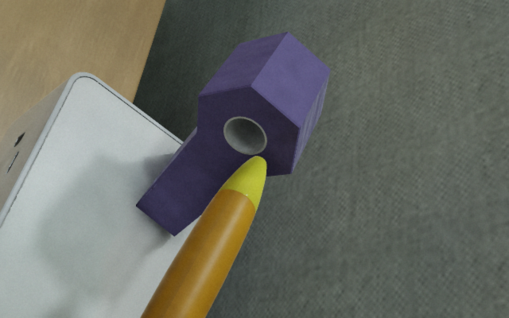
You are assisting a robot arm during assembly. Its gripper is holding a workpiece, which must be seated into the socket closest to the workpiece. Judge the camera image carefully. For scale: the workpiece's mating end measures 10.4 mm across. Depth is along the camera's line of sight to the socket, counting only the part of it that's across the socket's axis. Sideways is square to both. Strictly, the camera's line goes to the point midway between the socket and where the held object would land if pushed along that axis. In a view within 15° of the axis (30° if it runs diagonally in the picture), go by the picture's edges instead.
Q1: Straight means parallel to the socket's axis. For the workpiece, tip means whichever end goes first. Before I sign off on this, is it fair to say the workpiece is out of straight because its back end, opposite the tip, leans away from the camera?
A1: Yes
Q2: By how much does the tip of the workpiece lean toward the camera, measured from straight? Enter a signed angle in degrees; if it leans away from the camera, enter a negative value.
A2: 5°
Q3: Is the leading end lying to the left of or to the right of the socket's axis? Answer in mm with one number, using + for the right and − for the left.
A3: 6.7
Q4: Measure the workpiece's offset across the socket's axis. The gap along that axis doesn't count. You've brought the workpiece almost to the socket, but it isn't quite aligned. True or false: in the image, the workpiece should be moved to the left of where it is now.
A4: True
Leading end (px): (259, 161)
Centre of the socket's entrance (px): (245, 136)
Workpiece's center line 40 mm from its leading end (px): (192, 283)
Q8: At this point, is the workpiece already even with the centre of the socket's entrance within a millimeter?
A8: No
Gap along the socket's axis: 6.1 mm
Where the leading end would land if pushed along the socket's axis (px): (267, 147)
